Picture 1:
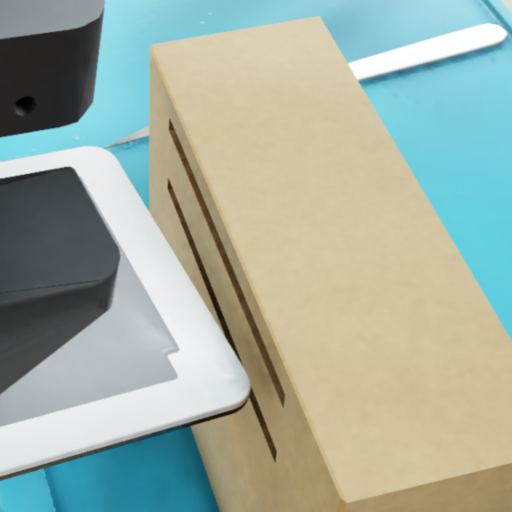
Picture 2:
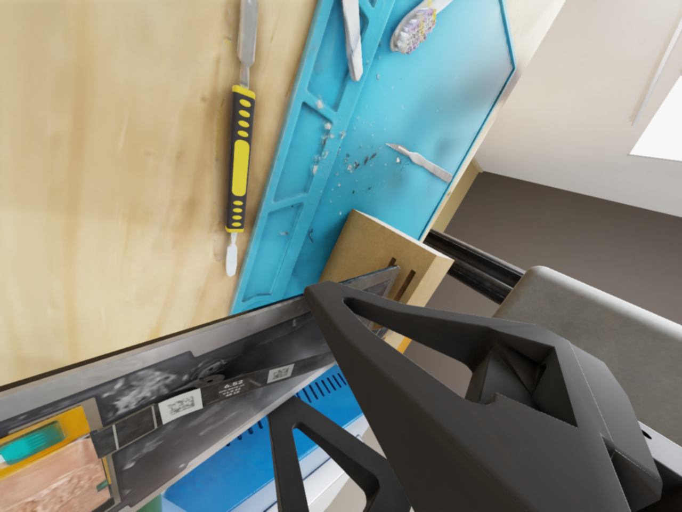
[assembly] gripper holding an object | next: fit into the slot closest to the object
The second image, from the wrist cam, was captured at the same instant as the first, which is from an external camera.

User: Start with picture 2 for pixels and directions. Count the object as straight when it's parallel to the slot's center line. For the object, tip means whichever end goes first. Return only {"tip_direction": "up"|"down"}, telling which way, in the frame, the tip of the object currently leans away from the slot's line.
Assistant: {"tip_direction": "up"}
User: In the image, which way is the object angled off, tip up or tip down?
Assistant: Tip up
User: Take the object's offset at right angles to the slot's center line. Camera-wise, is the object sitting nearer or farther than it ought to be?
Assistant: farther
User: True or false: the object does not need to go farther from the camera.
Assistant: True
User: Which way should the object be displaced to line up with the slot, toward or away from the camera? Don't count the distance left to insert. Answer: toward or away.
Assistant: toward
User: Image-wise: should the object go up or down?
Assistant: Down
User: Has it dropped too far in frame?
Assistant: No
